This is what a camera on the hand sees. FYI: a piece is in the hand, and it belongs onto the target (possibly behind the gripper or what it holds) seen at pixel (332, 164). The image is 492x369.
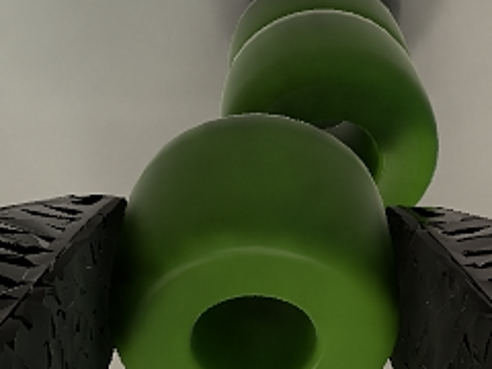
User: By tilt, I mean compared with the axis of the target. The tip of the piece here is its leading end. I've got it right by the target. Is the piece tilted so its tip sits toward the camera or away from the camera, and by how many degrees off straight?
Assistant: Tip toward the camera, 6.0°
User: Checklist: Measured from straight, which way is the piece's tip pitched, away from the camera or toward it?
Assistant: The tip is pitched 6.0° toward the camera.
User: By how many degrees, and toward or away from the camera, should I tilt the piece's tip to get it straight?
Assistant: 6.0 degrees, away from the camera.
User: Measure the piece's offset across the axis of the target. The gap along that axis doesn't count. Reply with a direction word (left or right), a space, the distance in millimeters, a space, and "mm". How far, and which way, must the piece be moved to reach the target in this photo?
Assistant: right 9.5 mm
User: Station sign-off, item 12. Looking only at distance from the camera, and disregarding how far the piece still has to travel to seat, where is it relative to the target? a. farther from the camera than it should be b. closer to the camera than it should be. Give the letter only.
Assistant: b
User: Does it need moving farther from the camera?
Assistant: Yes.
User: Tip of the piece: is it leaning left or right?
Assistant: Right.
